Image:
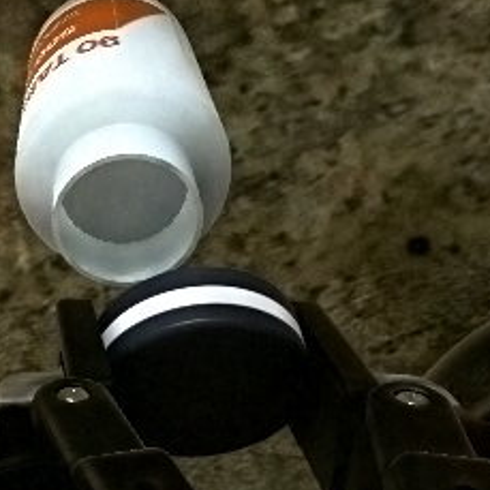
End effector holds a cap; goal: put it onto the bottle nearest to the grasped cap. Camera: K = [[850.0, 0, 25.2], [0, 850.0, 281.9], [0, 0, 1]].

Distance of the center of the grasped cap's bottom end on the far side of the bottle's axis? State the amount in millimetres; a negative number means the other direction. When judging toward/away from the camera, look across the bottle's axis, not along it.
15.6

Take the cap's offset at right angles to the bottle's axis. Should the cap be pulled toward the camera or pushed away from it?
pulled

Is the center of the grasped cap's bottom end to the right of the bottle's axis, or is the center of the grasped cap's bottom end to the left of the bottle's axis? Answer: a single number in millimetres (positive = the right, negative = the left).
9.2

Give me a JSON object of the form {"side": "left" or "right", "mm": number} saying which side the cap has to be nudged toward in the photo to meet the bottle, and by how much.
{"side": "left", "mm": 9.2}

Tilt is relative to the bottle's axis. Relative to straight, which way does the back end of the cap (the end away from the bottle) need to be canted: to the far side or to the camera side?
Camera side

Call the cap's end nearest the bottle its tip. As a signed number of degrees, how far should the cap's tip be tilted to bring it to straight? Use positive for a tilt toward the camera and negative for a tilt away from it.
-12°
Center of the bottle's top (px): (127, 223)
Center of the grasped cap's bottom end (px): (192, 339)
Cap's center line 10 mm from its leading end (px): (199, 379)
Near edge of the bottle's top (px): (115, 154)
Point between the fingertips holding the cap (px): (184, 343)
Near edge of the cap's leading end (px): (182, 266)
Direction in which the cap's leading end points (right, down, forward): [0.00, -0.69, 0.72]
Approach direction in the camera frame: [0.05, -0.53, 0.85]

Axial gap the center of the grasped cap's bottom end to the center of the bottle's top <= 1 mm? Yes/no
No
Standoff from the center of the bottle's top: 22.8 mm
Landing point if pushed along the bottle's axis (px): (180, 278)
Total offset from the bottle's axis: 18.1 mm
